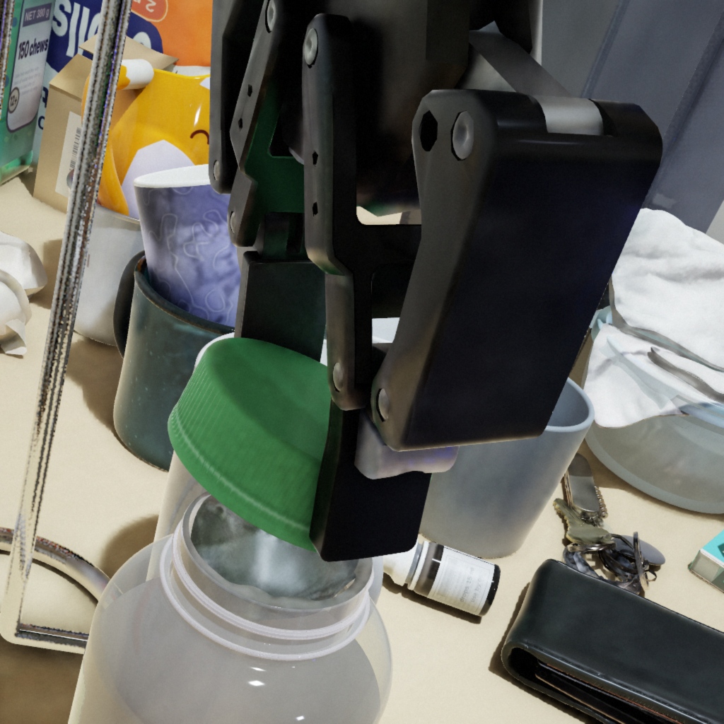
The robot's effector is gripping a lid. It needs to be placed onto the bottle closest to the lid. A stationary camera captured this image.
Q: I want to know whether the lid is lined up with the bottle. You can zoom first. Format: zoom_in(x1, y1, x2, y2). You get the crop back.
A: zoom_in(10, 334, 400, 724)
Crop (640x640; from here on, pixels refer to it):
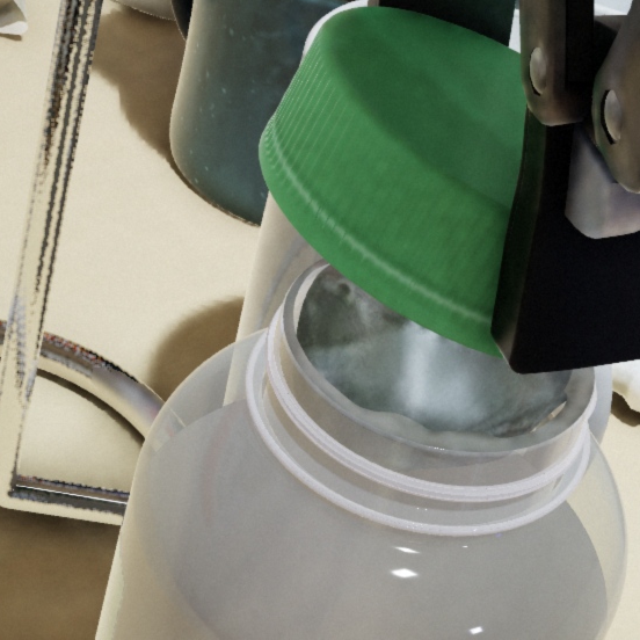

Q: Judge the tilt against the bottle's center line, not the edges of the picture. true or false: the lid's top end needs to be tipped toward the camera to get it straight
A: true

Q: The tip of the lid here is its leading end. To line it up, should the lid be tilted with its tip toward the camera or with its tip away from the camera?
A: Tilt it 8° with its tip away from the camera.
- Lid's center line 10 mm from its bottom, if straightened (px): (467, 171)
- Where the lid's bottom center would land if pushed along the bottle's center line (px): (409, 357)
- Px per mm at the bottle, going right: 6.6
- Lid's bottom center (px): (449, 230)

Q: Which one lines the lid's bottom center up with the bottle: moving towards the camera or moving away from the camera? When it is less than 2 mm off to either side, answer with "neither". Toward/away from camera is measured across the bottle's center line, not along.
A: Away
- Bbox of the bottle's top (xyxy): [280, 241, 596, 453]
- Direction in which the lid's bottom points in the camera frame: [-0.49, 0.82, 0.29]
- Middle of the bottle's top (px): (441, 339)
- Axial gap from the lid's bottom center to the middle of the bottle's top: 23.3 mm
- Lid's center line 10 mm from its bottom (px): (483, 173)
